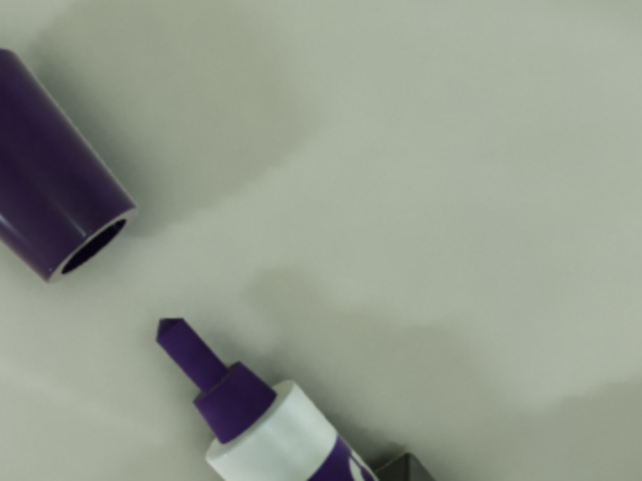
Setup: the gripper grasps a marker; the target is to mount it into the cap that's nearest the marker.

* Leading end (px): [159, 318]
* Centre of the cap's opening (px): [94, 246]
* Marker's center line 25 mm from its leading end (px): [275, 447]
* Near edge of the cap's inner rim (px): [89, 241]
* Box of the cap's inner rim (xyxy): [61, 218, 126, 274]
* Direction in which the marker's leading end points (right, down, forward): [-0.64, -0.75, -0.16]
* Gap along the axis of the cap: 12.8 mm
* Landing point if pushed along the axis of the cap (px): [94, 249]
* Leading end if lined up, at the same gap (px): [160, 317]
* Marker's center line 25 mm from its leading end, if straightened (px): [277, 445]
